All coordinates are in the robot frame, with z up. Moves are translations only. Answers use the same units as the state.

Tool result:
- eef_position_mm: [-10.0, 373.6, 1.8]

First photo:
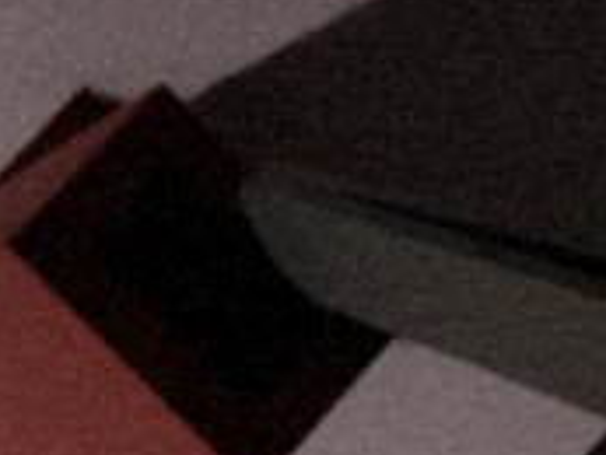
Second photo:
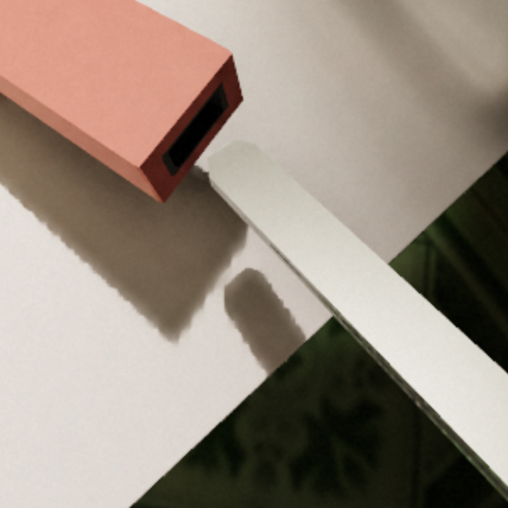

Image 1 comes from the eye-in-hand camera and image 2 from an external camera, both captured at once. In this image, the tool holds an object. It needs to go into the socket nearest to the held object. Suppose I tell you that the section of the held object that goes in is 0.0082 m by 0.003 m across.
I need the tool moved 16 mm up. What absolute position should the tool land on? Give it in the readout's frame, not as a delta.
[-10.0, 373.6, 17.8]
